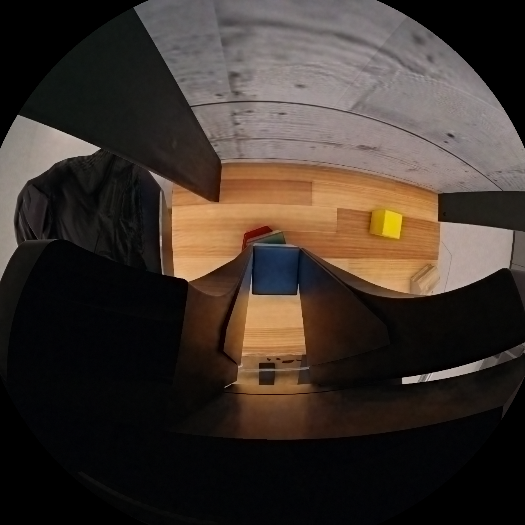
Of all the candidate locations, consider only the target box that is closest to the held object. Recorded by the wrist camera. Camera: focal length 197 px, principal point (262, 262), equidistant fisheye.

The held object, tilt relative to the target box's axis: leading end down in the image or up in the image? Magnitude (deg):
3° down
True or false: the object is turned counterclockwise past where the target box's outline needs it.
False
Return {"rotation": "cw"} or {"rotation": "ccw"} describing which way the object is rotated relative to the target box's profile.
{"rotation": "cw"}
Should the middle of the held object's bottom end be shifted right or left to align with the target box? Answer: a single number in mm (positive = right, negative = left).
-1.7
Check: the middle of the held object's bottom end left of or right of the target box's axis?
right
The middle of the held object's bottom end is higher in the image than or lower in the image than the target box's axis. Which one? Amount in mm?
6.1 mm lower
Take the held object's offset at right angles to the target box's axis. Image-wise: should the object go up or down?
Up
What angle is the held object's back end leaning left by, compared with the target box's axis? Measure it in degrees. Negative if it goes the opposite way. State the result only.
0
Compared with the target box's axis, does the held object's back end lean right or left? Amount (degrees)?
0°
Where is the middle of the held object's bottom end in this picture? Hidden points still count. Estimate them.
(272, 264)
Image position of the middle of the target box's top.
(269, 255)
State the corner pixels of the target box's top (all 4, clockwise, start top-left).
(245, 242), (282, 231), (293, 267), (256, 278)
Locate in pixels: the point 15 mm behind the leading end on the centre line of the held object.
(274, 268)
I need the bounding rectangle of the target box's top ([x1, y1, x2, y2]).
[245, 231, 293, 278]
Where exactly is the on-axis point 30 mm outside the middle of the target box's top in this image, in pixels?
(273, 263)
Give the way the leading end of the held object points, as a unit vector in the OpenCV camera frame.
[-0.03, -0.15, 0.99]
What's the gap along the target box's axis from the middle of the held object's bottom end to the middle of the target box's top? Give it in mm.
Hard to tell from nearly end-on: probably 0 to 13 mm. A look from the side would help.
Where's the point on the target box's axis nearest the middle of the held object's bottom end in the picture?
(270, 256)
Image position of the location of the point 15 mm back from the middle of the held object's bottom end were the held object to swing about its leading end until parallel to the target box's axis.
(274, 269)
